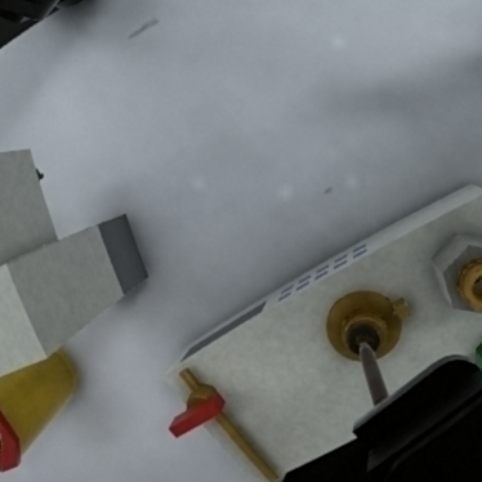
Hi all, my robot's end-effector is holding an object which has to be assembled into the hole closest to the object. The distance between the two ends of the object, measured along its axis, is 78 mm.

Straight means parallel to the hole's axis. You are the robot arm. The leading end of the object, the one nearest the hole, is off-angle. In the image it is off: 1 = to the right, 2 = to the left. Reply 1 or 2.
2

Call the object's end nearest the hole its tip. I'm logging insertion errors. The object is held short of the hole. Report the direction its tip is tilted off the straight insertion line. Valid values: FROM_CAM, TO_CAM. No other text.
TO_CAM

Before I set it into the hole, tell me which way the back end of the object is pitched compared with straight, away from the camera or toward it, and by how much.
Away from the camera by 2°

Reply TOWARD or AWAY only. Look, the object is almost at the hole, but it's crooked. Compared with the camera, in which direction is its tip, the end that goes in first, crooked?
TOWARD
